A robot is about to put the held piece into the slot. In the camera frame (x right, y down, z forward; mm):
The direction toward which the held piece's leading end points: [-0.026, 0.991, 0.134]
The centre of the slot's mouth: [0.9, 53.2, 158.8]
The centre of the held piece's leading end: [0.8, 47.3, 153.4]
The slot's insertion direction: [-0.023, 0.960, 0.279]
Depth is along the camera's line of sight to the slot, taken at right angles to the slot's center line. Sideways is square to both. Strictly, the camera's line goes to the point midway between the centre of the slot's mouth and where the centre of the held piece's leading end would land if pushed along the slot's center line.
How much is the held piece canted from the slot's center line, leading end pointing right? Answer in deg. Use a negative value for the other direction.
0

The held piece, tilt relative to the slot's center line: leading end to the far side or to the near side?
near side

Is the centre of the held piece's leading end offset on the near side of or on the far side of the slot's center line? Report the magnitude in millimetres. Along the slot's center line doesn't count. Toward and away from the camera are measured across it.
4 mm to the near side

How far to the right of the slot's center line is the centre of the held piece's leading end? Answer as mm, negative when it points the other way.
0
